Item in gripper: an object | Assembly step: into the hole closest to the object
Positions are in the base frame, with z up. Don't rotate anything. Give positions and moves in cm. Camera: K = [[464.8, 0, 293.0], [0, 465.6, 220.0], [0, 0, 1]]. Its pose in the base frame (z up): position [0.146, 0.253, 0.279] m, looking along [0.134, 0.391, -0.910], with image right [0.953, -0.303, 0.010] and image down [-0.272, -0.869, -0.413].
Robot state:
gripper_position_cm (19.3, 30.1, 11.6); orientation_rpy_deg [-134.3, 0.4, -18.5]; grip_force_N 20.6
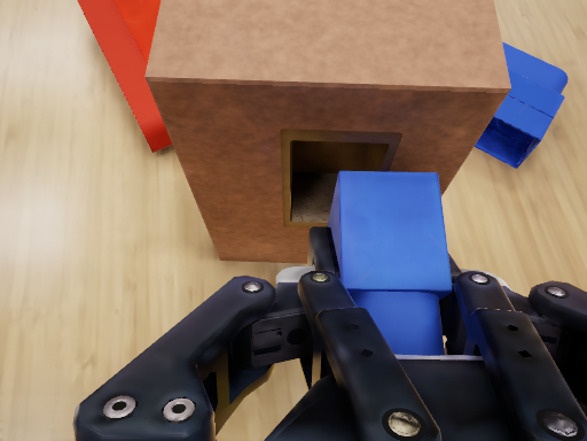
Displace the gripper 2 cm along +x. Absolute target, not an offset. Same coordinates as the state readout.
(21.3, 30.1, 11.6)
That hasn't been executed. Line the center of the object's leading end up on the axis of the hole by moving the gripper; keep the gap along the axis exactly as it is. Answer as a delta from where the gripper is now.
(-1.4, 0.5, -0.3)
